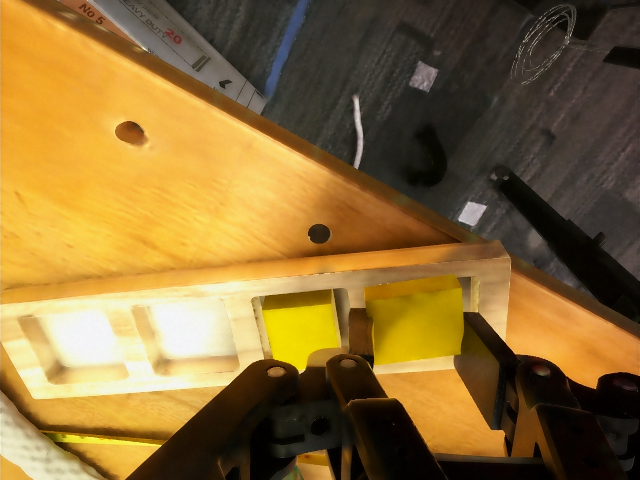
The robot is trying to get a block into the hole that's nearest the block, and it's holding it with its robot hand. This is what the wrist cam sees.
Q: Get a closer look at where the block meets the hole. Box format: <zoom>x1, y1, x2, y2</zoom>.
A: <zoom>260, 160, 560, 460</zoom>
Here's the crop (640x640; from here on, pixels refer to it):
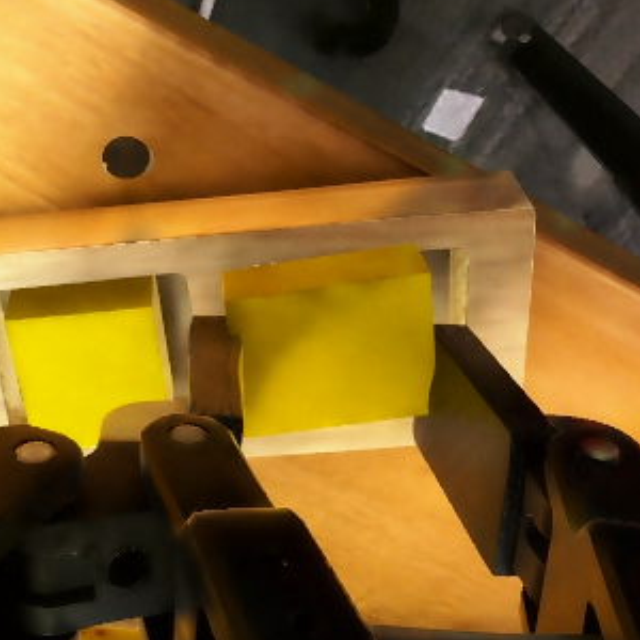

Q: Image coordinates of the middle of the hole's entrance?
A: (358, 341)

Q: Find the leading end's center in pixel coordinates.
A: (323, 325)

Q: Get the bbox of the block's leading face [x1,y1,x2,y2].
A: [216, 241, 426, 403]

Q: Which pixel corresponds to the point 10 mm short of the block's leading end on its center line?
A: (333, 357)

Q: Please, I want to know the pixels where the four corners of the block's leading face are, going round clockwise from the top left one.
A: (216, 270), (414, 241), (426, 377), (239, 403)

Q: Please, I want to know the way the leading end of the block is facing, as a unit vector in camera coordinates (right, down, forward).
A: [0.03, -0.36, 0.93]

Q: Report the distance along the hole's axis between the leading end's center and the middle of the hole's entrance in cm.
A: 1.7 cm

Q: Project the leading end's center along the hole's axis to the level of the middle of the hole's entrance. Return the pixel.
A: (310, 271)

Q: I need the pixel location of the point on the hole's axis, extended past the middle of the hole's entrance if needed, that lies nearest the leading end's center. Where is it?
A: (375, 399)

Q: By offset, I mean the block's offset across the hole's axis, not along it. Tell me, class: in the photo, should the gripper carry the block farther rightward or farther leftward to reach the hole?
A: It should carry it farther rightward.

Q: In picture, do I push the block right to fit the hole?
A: Yes

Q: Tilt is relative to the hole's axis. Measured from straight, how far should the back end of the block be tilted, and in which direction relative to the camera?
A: 5°, away from the camera

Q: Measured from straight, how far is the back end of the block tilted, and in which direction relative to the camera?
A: 5°, toward the camera

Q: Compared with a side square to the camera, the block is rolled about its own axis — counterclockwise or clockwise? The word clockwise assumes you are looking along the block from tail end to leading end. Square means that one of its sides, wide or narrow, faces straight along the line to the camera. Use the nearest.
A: clockwise

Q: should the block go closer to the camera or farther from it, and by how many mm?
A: farther from the camera, 18 mm

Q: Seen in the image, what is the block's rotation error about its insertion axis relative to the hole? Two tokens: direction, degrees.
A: anticlockwise 3

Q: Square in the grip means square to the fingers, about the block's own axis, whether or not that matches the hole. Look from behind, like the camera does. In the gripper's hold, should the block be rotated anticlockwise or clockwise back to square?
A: It should be rotated clockwise by 12 degrees.

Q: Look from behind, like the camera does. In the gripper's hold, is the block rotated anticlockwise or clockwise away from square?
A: It's rotated anticlockwise by 12 degrees.
